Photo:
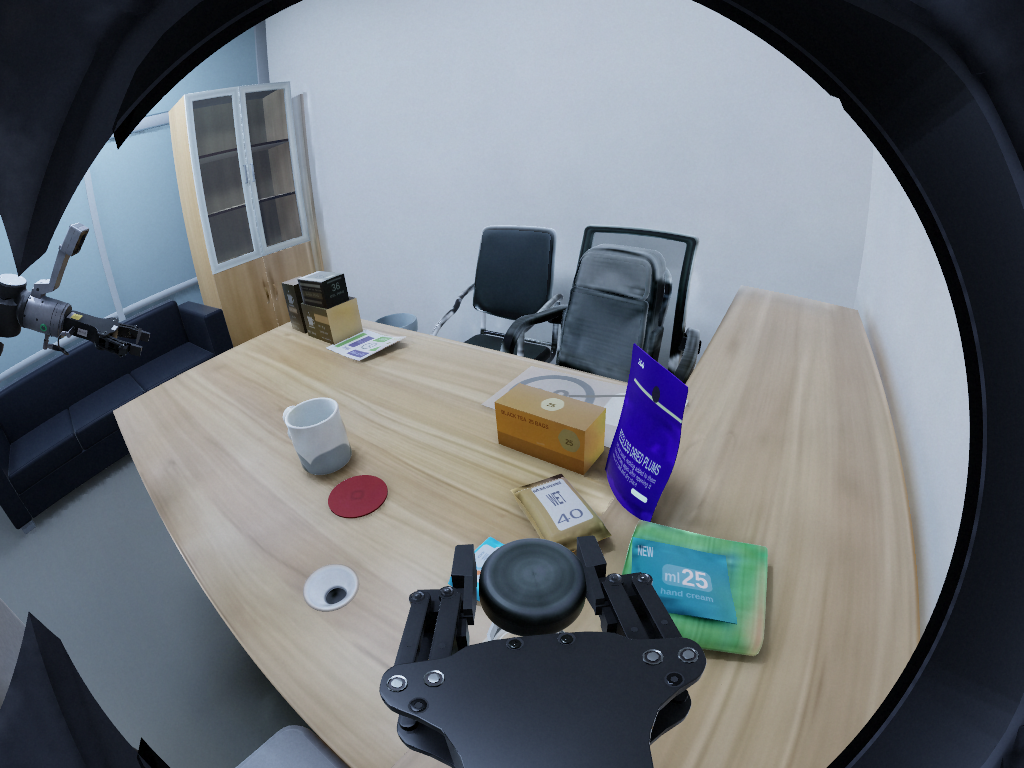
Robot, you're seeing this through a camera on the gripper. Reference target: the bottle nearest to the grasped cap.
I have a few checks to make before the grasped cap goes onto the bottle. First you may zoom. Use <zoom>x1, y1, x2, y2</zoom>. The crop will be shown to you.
<zoom>410, 528, 650, 768</zoom>
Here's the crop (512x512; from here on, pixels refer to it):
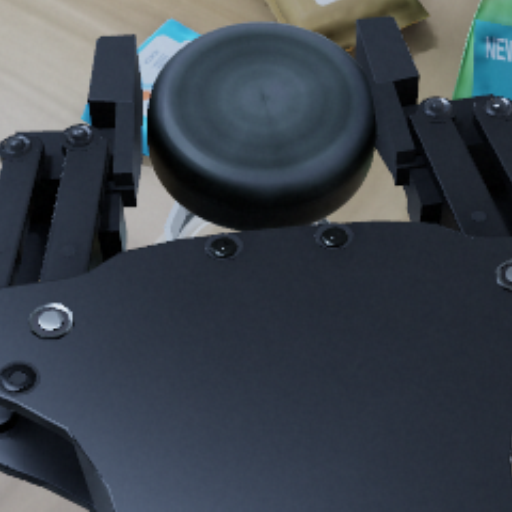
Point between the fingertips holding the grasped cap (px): (248, 67)
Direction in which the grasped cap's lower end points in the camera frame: [-0.01, 0.88, 0.48]
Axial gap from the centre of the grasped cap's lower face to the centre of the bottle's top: 0.0550 m
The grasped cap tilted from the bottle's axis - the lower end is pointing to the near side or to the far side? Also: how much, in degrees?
0°
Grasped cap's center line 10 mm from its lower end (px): (263, 107)
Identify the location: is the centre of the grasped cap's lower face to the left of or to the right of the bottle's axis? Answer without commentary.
Right
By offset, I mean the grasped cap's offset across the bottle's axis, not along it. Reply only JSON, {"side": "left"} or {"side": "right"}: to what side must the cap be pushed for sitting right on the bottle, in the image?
{"side": "left"}
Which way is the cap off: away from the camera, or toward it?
toward
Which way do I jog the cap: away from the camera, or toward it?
away
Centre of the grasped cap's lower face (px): (261, 139)
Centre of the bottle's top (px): (240, 229)
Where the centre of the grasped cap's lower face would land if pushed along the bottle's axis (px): (269, 270)
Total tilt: 4°
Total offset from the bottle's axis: 0.0132 m
